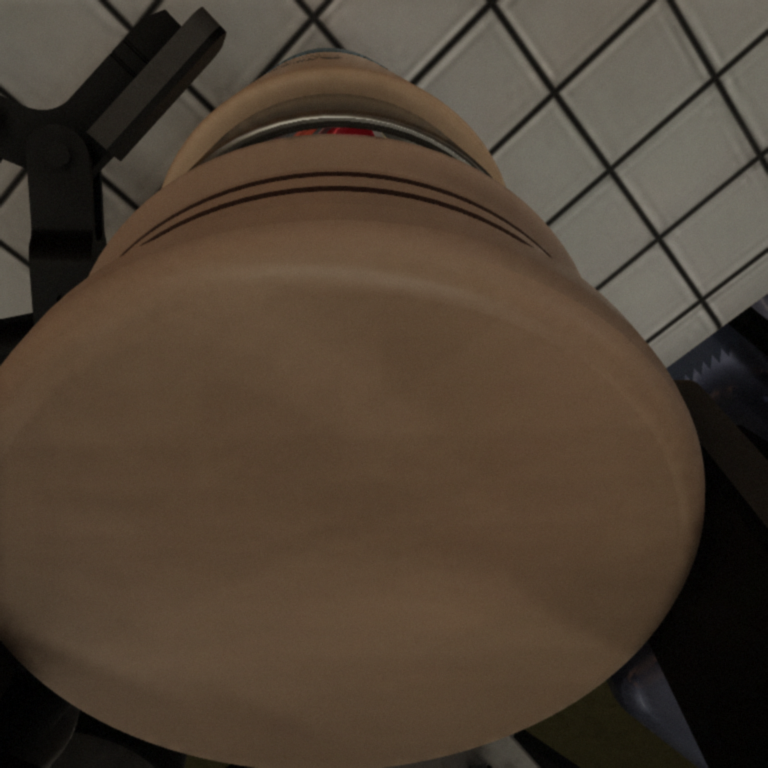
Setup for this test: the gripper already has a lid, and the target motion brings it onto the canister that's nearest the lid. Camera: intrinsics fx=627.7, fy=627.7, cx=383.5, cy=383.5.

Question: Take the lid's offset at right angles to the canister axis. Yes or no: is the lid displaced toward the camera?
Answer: No

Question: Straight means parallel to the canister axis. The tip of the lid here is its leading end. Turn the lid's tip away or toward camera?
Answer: away
